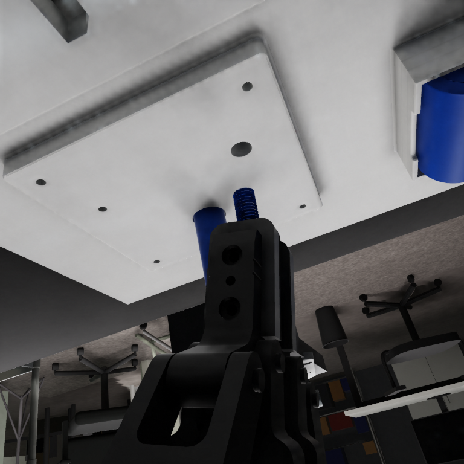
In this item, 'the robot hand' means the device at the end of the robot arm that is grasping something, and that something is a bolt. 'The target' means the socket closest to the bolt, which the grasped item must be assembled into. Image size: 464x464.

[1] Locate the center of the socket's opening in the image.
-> [241, 149]
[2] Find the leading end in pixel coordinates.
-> [243, 193]
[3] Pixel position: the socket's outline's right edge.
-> [251, 146]
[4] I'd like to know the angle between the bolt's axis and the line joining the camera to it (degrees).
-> 56 degrees
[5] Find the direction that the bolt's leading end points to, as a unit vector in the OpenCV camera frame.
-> [-0.13, -0.87, 0.48]
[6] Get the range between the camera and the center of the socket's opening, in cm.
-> 17.2 cm
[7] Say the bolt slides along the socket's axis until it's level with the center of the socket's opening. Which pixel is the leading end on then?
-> [229, 140]
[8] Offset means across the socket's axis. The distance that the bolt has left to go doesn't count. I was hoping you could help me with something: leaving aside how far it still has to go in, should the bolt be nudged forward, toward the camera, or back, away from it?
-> back
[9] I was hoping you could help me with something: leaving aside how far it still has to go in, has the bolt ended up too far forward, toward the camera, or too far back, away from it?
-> forward
